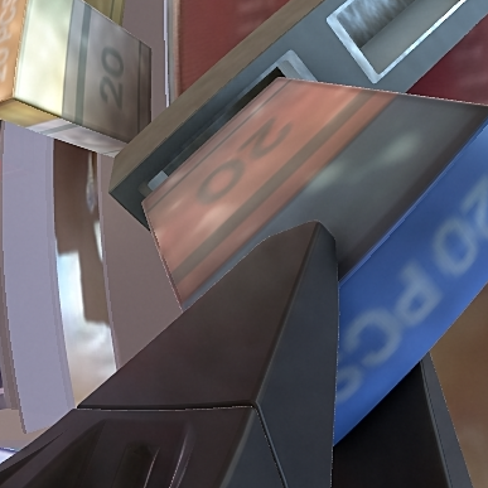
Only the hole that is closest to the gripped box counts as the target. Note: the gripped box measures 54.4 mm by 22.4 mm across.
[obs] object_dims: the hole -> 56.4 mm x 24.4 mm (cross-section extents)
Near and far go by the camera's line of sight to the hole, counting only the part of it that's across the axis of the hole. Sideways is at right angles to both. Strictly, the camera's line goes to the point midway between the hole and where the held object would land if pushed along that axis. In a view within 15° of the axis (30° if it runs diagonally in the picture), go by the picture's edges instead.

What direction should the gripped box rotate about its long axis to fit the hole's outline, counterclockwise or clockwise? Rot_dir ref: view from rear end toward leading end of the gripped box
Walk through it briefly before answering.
Across its leading end, its midline runs from [166, 229] to [301, 104]
Matched to the hole, that would run from [169, 232] to [299, 101]
So it's rolled about 2° clockwise
=> counterclockwise
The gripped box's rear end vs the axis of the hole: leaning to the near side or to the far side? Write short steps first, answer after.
Leading end at [234, 166]
50 mm back along its center line: [306, 220]
If it were straight, that would be at [280, 245]
The difference has a component of 6.3 px to the near side
At about 4.34 px/mm, that's 6.3 / 4.34 = 1.5 mm
Its rear end leans asin(1.5 / 50) = 2° that way, so its leading end points to the far side
=> near side
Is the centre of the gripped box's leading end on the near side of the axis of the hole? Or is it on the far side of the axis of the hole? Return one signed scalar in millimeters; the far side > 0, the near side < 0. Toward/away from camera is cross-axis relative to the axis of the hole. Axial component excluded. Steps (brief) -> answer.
Leading end at [234, 166], hole at [241, 150]
Gap along the axis ≈ 6.3 mm
Pushed straight in, it lands at [230, 159]
Its miss has a component of 2.2 px to the far side
Scale that way ≈ 3.13 px/mm
Offset = 2.2 / 3.13 = 0.7 mm
=> 0.7
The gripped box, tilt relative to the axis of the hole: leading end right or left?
left
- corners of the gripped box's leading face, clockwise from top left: [139, 203], [279, 75], [322, 131], [192, 254]
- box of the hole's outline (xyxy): [146, 58, 333, 236]
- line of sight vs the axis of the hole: 20°
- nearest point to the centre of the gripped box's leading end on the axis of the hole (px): [245, 156]
